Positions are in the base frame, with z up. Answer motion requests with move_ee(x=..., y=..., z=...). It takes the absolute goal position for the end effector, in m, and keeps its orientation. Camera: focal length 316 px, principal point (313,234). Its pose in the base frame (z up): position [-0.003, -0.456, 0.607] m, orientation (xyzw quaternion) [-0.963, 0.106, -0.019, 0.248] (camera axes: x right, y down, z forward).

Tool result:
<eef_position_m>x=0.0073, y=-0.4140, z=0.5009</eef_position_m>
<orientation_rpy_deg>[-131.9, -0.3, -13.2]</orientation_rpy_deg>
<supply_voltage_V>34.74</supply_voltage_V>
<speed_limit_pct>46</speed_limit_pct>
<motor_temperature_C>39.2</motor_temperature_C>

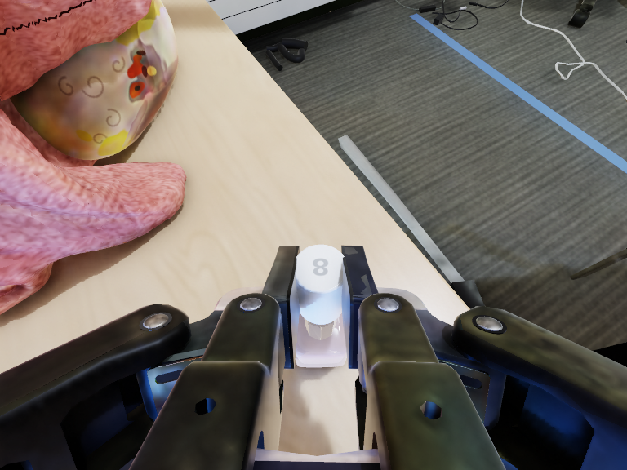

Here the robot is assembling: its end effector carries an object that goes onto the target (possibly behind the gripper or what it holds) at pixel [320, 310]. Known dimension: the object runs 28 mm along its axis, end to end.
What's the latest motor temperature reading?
39.2 C
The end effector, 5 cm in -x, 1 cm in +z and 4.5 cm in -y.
move_ee(x=-0.0427, y=-0.4590, z=0.5109)
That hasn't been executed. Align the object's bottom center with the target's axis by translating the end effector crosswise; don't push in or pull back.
move_ee(x=0.0068, y=-0.4161, z=0.5009)
